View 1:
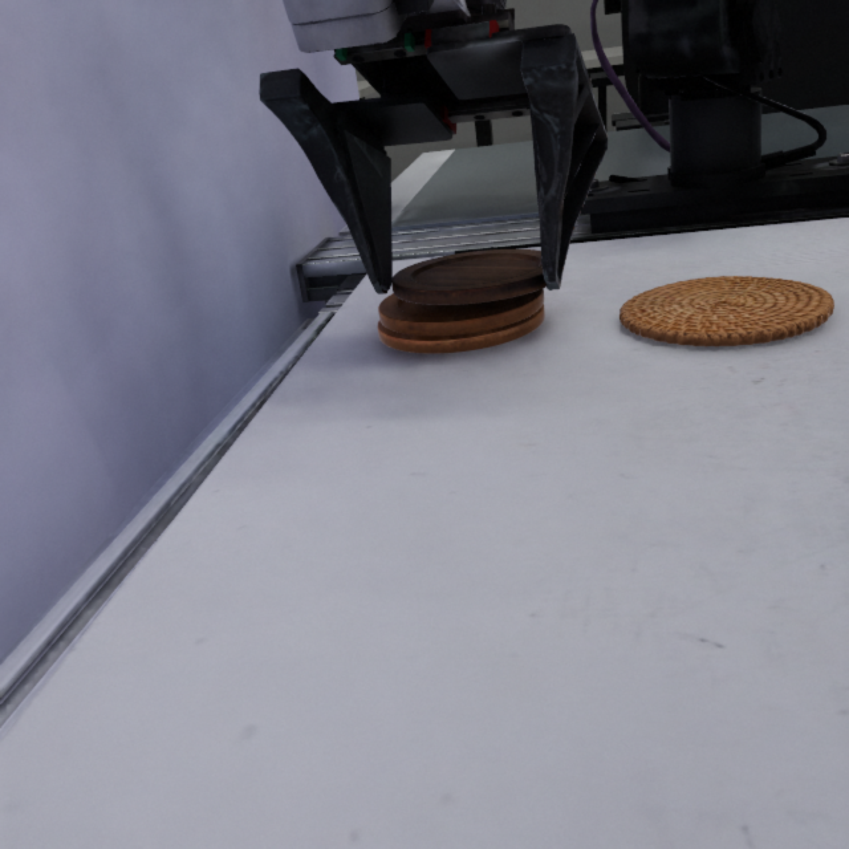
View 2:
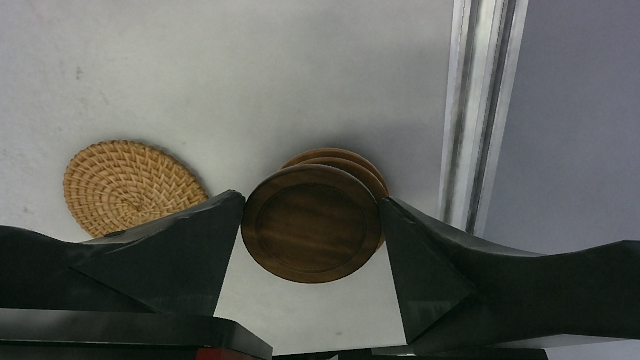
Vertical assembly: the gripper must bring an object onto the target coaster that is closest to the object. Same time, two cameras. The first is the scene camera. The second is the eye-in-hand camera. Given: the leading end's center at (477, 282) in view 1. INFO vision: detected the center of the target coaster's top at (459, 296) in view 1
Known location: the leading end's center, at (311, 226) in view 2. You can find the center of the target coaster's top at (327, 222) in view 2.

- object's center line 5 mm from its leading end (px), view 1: (476, 272)
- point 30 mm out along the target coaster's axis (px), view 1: (453, 241)
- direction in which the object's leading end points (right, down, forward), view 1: [0.12, 0.92, 0.37]
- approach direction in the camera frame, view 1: [0.13, 0.91, 0.39]
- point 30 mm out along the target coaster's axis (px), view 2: (329, 250)
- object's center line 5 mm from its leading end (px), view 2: (311, 230)
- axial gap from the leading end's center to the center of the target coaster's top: 8 mm
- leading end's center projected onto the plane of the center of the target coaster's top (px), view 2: (311, 219)
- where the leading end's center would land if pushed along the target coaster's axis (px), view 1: (478, 296)
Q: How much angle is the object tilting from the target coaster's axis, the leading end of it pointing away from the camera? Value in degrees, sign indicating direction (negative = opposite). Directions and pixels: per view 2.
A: -1
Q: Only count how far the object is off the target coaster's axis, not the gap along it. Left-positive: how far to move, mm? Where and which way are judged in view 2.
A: -11 mm
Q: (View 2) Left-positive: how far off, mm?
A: 11 mm
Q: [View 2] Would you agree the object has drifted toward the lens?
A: Yes
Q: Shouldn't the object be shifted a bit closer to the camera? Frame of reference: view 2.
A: No
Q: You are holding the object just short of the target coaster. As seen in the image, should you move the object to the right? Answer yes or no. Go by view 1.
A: No
